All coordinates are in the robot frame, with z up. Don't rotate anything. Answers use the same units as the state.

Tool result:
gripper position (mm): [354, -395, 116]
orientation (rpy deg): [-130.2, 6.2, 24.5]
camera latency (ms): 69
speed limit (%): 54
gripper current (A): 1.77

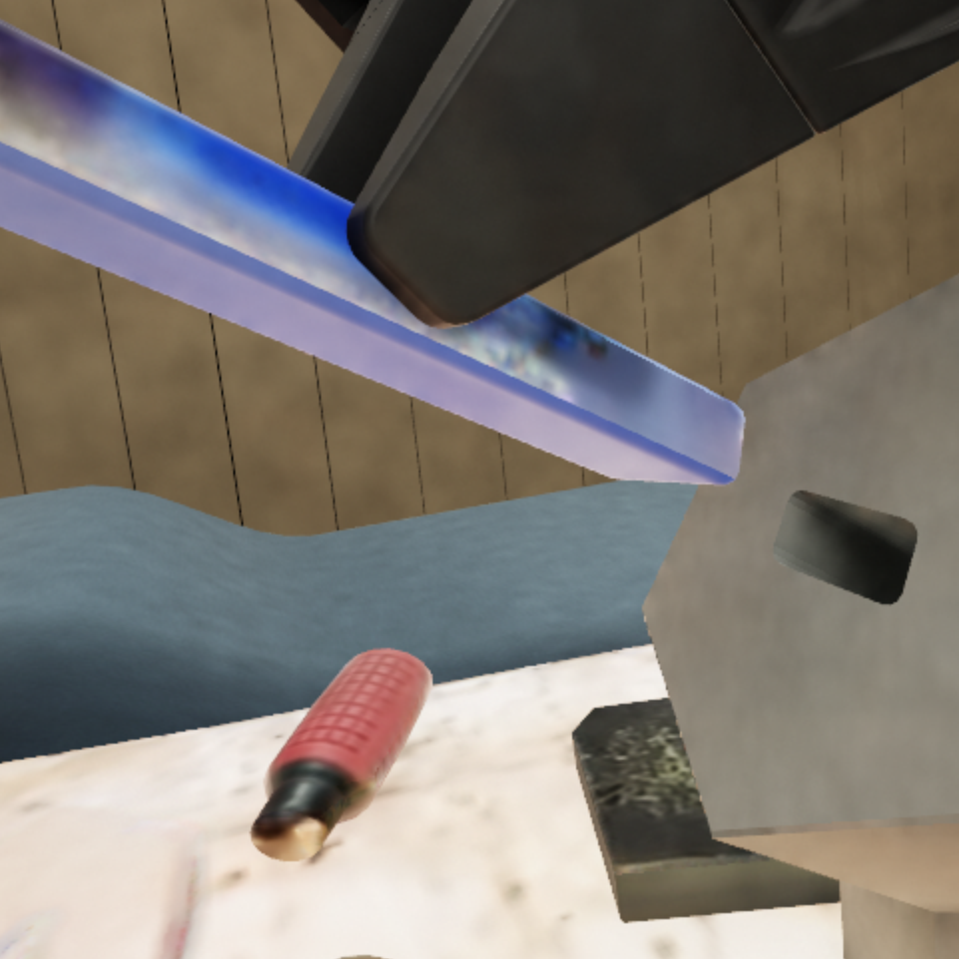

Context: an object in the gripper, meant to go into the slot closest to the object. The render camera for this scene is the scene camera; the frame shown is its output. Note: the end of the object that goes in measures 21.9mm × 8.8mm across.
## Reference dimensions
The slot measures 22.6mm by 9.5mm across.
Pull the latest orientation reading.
[-130.2, 6.2, 24.5]

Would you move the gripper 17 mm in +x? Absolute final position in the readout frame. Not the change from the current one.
[371, -395, 116]
